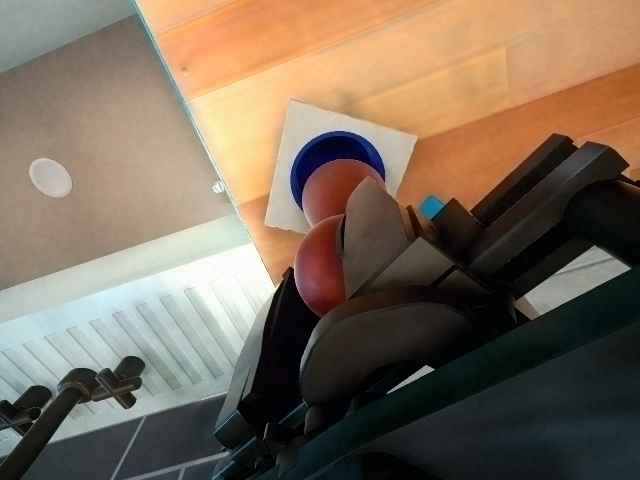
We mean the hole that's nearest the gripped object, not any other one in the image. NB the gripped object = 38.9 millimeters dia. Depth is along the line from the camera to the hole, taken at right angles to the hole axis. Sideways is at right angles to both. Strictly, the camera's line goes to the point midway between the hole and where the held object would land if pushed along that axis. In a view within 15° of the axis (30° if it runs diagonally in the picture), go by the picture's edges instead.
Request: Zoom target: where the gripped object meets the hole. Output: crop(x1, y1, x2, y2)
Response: crop(220, 100, 440, 320)
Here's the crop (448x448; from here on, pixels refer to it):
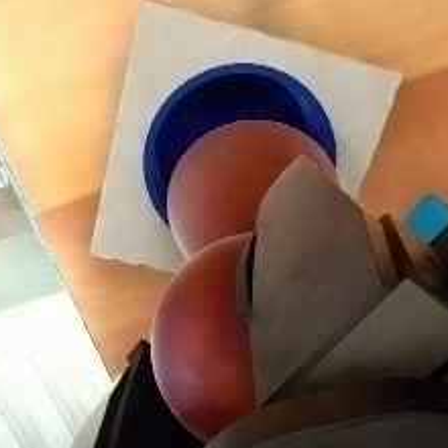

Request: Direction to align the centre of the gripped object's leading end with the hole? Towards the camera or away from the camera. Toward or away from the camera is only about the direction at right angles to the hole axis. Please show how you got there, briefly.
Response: Leading end at (253, 205), hole at (240, 166)
Gap along the axis ≈ 9.7 mm
Pushed straight in, it lands at (248, 194)
Its miss has a component of 29.0 px away from the camera
Scale that way ≈ 4.07 px/mm
Offset = 29.0 / 4.07 = 7.1 mm
So: towards

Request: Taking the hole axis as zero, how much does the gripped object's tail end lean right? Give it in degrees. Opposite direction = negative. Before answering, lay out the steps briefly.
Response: Leading end at (253, 205)
10 mm back along its center line: (254, 222)
If it were straight, that would be at (259, 219)
The difference has a component of 5.9 px left
At about 4.77 px/mm, that's 5.9 / 4.77 = 1.2 mm
Its tail end leans asin(1.2 / 10) = 7° that way, so its leading end points right
So: -7
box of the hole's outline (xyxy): [152, 73, 327, 248]
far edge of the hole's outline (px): (271, 241)
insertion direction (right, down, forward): [-0.04, -0.41, 0.91]
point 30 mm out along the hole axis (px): (255, 201)
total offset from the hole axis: 7.1 mm
